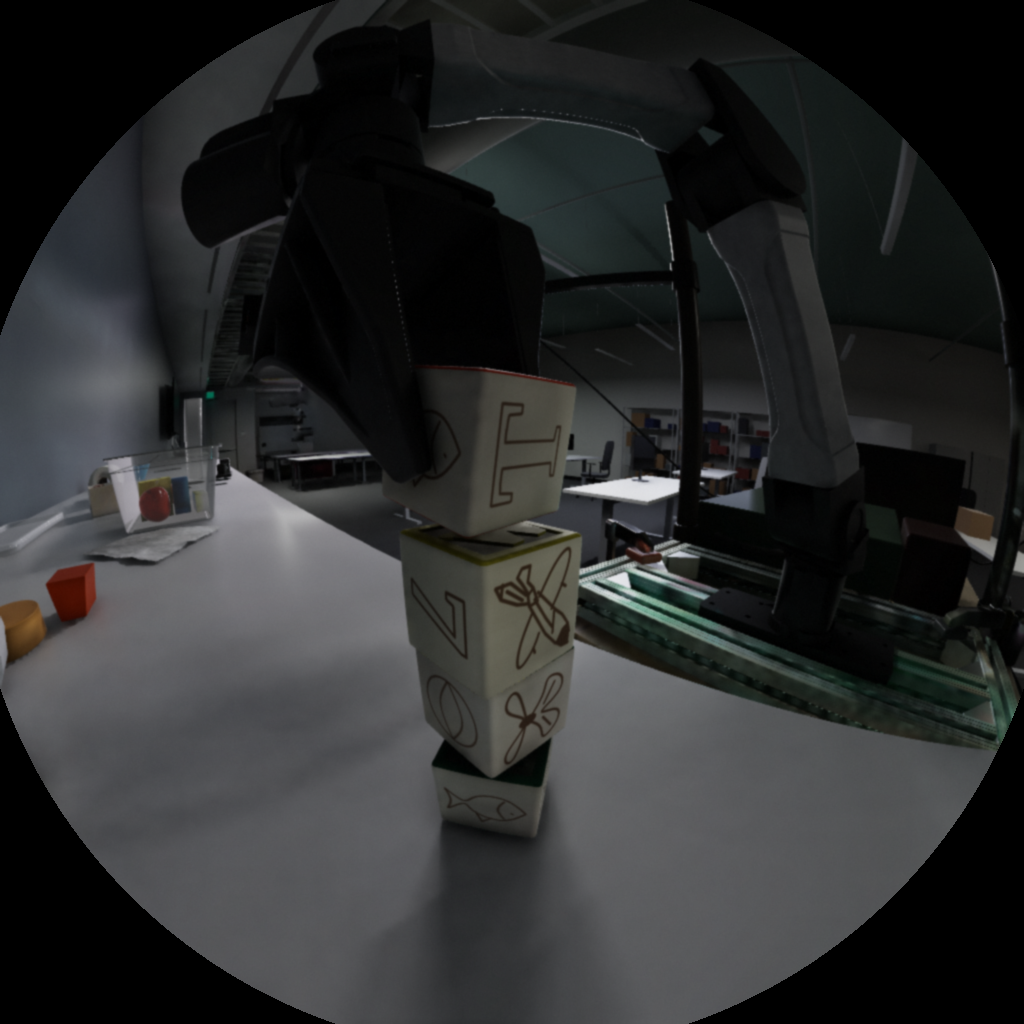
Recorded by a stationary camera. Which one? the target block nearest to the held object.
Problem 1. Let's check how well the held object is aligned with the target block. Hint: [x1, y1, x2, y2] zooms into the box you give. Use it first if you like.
[300, 300, 660, 660]
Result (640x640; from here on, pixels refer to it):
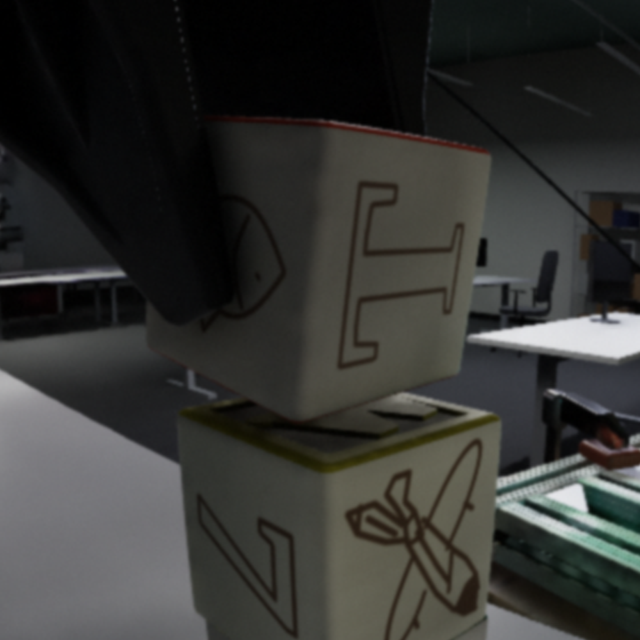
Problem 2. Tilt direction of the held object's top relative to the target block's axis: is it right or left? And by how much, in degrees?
right, 5.4°
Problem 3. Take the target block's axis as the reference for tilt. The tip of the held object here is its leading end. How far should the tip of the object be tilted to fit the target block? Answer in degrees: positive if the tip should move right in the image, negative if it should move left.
+5.4°
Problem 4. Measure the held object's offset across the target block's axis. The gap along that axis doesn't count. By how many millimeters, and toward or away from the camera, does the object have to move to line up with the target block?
6 mm toward the camera.
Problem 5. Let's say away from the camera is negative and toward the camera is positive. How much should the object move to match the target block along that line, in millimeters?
+6 mm
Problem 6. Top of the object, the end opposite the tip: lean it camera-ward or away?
Away
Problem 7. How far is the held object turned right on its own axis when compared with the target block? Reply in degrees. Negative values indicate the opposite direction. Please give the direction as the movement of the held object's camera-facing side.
4.9
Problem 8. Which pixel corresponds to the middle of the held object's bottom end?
(301, 363)
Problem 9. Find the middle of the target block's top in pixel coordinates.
(337, 411)
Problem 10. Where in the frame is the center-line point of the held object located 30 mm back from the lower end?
(326, 129)
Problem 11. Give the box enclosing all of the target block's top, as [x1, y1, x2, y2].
[171, 376, 507, 470]
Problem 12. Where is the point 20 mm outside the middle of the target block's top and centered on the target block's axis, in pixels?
(338, 247)
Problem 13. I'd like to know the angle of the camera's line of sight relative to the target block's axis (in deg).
75.0°
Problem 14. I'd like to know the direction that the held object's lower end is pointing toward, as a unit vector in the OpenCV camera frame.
[-0.12, 0.94, 0.32]
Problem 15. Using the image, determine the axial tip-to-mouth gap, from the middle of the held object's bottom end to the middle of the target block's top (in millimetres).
5 mm
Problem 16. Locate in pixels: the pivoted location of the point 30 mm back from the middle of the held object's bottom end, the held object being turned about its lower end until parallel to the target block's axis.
(303, 131)
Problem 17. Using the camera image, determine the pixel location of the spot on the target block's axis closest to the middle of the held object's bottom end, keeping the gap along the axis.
(337, 372)
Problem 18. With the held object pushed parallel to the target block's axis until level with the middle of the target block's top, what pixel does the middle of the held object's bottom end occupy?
(302, 400)
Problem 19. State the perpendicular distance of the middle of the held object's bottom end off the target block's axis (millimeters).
7 mm
